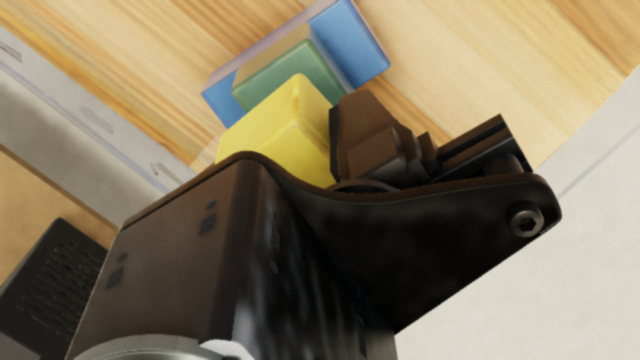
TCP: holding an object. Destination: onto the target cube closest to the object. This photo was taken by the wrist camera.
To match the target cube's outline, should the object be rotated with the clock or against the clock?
with
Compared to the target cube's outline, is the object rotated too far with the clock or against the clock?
against
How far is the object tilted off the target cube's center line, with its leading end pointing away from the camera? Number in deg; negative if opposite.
-8
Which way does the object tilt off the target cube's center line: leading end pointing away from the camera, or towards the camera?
towards
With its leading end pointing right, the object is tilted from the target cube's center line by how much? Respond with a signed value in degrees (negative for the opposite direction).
0
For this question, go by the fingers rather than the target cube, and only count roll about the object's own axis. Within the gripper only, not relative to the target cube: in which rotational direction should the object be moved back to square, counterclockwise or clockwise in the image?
Clockwise
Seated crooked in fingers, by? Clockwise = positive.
-7°
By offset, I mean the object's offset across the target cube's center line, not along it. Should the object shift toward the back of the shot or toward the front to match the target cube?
Toward the front
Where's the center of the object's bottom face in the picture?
x=296, y=142
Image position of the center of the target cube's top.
x=297, y=105
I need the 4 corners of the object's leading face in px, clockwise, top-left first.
x=217, y=136, x=300, y=68, x=373, y=147, x=291, y=208
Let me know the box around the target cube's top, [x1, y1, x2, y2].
[228, 37, 364, 169]
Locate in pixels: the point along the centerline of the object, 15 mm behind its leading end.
x=295, y=168
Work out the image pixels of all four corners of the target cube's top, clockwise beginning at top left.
x=228, y=92, x=308, y=37, x=364, y=118, x=286, y=169
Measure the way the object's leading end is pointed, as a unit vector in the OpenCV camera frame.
[-0.02, -0.50, 0.87]
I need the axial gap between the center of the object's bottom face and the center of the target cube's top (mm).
27.3 mm
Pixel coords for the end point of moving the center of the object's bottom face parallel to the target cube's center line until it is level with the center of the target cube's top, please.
x=296, y=112
